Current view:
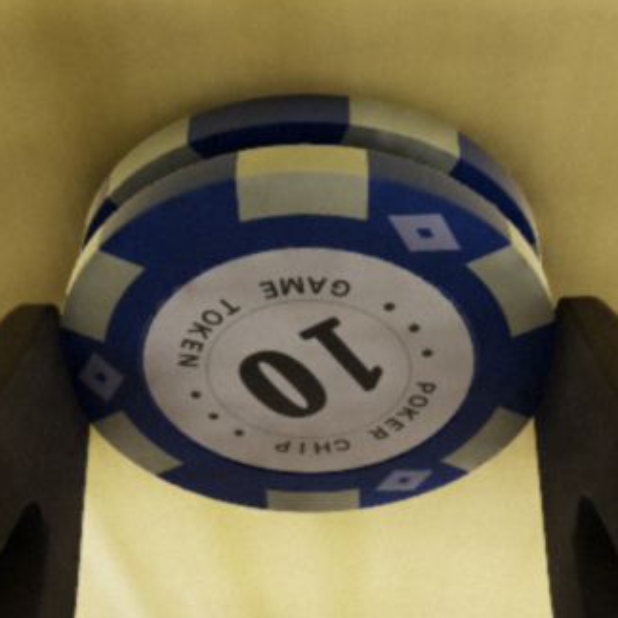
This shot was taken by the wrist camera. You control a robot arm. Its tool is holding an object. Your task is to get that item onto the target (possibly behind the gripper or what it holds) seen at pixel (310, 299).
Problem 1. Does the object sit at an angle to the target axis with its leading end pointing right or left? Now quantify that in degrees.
0°
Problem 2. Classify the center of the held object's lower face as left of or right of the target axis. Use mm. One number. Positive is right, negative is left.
-0.1
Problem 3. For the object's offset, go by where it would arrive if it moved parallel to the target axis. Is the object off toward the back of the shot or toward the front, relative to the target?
Toward the front
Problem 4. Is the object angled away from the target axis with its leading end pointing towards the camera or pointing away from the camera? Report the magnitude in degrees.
away, 8°
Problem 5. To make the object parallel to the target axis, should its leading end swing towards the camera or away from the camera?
towards
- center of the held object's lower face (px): [309, 346]
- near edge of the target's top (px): [313, 119]
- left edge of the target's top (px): [81, 295]
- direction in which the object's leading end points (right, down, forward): [0.00, -0.71, 0.71]
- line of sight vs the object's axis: 46°
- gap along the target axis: 5.6 mm
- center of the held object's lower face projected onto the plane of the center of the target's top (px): [309, 294]
